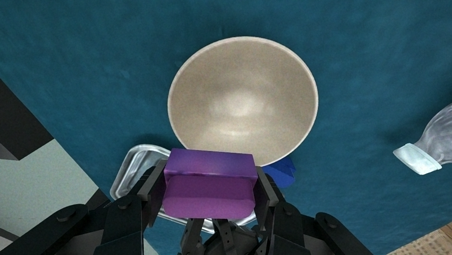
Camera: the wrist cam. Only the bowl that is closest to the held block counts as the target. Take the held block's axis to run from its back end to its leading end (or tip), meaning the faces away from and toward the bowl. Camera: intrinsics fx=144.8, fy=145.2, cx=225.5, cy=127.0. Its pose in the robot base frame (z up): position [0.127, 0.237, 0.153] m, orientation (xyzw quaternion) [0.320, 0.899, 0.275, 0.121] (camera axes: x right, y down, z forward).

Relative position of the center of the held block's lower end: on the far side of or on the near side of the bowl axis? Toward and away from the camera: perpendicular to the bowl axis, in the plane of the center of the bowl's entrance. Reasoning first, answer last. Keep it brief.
Leading end at (211, 163), bowl at (240, 122)
Gap along the axis ≈ 20.8 mm
Pushed straight in, it lands at (214, 146)
Its miss has a component of 25.9 px to the far side
Scale that way ≈ 0.9 px/mm
Offset = 25.9 / 0.9 = 28.8 mm
Answer: far side

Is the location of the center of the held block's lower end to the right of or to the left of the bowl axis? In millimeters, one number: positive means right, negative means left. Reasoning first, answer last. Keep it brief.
Leading end at (211, 163), bowl at (240, 122)
Gap along the axis ≈ 20.8 mm
Pushed straight in, it lands at (214, 146)
Its miss has a component of 24.1 px left
Scale that way ≈ 1.13 px/mm
Offset = 24.1 / 1.13 = 21.3 mm
Answer: -21.3

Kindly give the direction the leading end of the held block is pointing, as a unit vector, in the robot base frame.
[0.03, -0.06, -1.00]

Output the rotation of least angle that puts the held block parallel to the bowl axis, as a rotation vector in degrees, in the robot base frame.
[3, 2, 0]

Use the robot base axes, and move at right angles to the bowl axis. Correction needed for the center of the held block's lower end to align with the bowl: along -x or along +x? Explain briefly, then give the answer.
Move right ≈ 21.3 mm, along [-0.74, 0.68, 0.00]
Move to the far side ≈ -28.8 mm, along [0.68, 0.74, 0.00]
x: 21.3 × -0.74 + -28.8 × 0.68 = -35.3 mm
Answer: -x

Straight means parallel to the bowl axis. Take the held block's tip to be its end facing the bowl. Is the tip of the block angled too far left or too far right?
Too far left

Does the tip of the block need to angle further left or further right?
Further right

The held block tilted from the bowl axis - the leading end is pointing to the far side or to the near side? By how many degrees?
near side, 1°

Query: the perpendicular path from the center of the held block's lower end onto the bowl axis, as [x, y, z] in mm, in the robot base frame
[-35.2, -6.8, 0.0]
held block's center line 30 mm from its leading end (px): (209, 199)
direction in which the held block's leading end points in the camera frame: [-0.02, -0.59, 0.81]
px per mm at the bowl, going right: 1.2
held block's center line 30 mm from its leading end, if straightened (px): (206, 199)
